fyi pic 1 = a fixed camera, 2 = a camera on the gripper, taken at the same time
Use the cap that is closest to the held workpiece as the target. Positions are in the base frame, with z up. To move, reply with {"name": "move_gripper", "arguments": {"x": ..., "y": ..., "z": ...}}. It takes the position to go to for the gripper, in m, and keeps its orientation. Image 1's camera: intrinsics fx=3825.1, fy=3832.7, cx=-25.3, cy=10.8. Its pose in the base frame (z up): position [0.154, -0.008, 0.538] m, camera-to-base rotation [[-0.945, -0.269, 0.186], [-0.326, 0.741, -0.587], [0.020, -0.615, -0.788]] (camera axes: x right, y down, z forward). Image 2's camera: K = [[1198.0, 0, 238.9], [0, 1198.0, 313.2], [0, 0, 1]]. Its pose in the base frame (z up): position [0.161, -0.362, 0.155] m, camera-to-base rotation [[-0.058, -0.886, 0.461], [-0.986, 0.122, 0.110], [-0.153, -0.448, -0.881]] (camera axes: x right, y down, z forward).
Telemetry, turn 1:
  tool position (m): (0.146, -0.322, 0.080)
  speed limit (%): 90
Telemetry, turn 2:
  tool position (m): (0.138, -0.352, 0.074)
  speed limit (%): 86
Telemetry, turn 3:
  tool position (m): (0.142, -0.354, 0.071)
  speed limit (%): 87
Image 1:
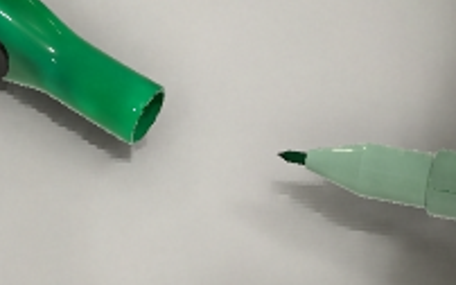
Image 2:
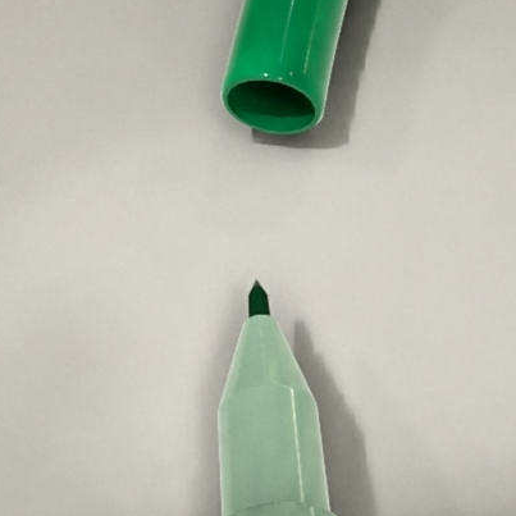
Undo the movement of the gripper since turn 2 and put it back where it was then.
{"name": "move_gripper", "arguments": {"x": 0.138, "y": -0.352, "z": 0.074}}
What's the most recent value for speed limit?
87%
